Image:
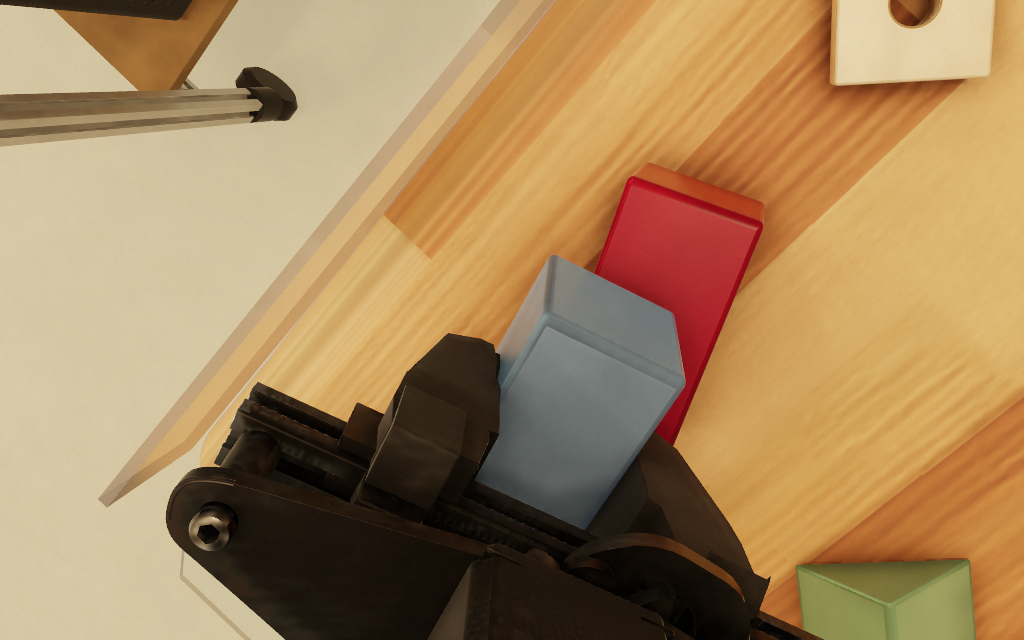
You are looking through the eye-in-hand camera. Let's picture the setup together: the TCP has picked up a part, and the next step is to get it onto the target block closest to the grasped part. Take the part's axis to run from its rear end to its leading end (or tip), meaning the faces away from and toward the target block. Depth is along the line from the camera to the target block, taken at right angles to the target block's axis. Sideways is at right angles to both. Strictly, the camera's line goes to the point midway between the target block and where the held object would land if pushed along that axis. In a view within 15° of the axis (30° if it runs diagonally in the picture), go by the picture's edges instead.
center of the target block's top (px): (644, 333)
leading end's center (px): (544, 396)
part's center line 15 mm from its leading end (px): (539, 437)
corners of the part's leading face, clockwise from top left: (552, 249), (676, 311), (537, 522), (426, 471)
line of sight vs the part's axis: 31.4°
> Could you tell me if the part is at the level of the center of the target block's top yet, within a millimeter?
no
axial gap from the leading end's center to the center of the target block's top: 13.2 mm
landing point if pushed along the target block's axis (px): (557, 376)
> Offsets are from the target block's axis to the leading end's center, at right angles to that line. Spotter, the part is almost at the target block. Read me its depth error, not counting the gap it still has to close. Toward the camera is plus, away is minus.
-18.6 mm
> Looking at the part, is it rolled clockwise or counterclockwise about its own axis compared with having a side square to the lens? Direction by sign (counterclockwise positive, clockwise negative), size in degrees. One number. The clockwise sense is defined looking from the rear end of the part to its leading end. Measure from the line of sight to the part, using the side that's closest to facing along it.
-22.2
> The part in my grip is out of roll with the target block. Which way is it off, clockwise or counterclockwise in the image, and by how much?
Clockwise, by 10.5°.
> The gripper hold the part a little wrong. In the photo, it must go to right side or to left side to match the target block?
Right side
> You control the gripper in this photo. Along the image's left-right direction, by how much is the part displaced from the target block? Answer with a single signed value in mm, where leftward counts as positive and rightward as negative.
+11.6 mm
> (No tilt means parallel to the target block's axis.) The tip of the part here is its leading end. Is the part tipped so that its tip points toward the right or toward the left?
Its tip points toward the left.
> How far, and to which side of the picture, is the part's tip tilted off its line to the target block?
13.7° to the left
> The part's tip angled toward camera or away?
toward
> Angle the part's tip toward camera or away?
away
